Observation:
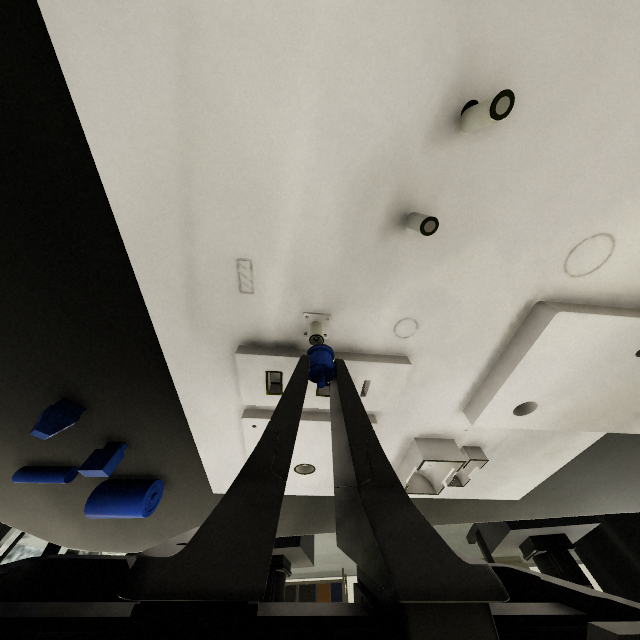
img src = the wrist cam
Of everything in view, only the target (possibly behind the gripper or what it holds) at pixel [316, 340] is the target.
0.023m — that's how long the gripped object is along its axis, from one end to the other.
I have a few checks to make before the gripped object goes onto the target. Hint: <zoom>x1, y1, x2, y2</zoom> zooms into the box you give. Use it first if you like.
<zoom>270, 300, 370, 400</zoom>
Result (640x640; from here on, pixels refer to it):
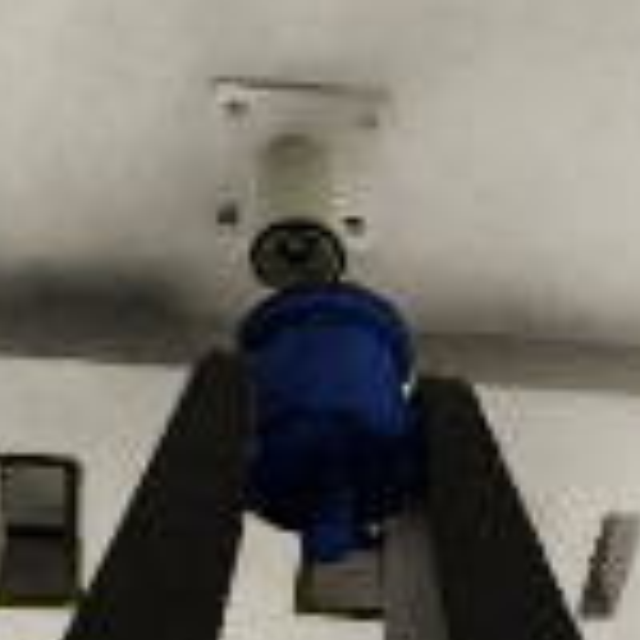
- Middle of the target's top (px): [297, 261]
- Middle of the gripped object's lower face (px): [321, 343]
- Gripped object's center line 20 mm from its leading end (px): [327, 522]
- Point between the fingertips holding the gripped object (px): [312, 389]
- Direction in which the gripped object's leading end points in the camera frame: [-0.02, -0.51, 0.86]
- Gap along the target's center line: 7.4 mm
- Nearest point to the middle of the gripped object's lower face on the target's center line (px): [297, 314]
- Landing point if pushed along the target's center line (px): [320, 289]
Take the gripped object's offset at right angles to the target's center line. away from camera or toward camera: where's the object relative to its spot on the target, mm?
away from camera, 3.2 mm
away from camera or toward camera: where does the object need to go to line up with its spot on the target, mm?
toward camera, 3.2 mm
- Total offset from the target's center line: 3.7 mm
